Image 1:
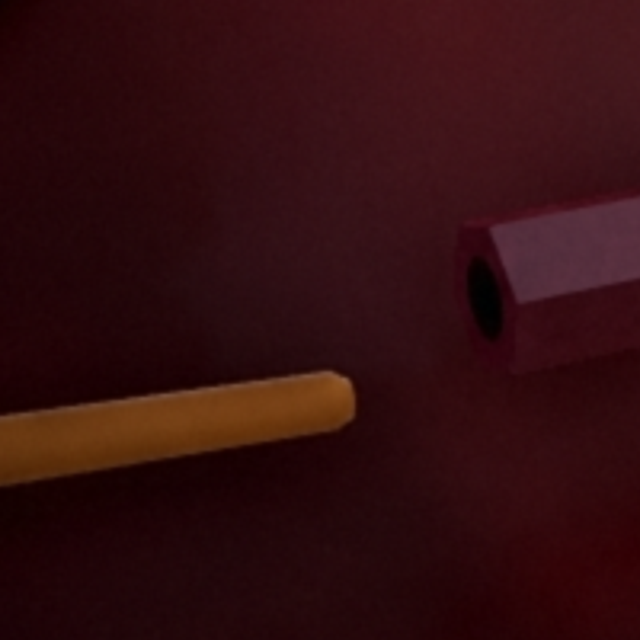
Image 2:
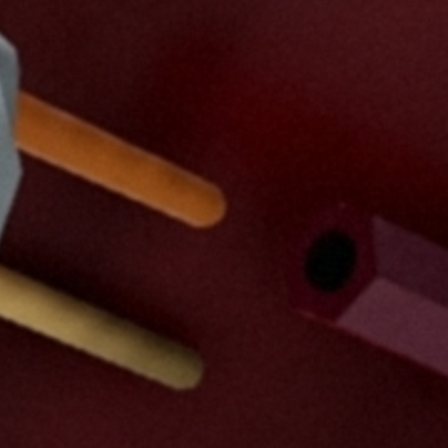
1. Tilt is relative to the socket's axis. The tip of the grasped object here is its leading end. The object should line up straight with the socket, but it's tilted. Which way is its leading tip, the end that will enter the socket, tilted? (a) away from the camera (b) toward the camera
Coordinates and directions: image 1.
a

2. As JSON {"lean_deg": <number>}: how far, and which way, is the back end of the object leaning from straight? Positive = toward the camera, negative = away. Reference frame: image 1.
{"lean_deg": 3}

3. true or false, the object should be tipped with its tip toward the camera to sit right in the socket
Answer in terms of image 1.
true

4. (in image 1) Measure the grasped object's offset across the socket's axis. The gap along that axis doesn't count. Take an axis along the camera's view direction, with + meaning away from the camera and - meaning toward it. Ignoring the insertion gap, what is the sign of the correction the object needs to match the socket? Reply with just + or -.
-

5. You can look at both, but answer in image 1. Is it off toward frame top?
No

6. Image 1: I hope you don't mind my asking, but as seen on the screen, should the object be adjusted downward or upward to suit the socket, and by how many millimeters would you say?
Upward, 5 mm

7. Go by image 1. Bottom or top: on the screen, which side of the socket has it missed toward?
bottom

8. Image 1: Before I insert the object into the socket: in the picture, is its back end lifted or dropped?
Lifted

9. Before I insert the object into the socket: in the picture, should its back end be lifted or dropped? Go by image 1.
Dropped
